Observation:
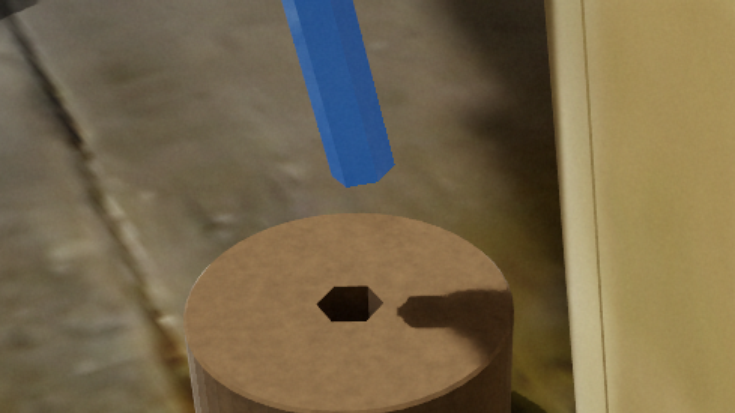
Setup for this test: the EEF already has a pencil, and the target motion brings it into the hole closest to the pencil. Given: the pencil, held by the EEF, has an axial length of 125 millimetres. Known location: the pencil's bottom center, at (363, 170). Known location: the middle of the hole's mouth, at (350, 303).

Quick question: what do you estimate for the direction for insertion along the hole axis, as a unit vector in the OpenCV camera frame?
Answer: [-0.03, 0.78, 0.62]
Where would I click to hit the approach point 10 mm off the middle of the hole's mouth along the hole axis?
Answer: (347, 251)
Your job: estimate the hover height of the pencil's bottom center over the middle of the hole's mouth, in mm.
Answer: 25
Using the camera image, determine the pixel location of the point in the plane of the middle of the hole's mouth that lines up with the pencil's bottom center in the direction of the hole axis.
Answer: (369, 307)
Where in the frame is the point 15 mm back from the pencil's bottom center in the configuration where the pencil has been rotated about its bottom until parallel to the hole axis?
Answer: (359, 79)
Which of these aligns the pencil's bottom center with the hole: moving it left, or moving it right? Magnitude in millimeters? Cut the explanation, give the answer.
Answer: 3 mm left
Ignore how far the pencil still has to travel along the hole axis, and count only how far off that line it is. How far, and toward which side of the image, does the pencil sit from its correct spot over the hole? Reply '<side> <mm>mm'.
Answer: right 3mm
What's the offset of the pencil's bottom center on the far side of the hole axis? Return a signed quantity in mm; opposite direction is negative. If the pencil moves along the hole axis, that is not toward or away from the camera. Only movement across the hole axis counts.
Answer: -1
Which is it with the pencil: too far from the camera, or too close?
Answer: Too close to the camera, 1 mm.
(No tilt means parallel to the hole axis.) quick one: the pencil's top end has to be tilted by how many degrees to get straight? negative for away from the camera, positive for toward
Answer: +3°
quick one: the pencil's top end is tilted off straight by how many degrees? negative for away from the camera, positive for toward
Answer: -3°
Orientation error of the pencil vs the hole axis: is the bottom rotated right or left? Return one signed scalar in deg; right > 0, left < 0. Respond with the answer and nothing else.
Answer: +11
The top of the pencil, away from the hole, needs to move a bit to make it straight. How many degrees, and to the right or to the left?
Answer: 11° to the right
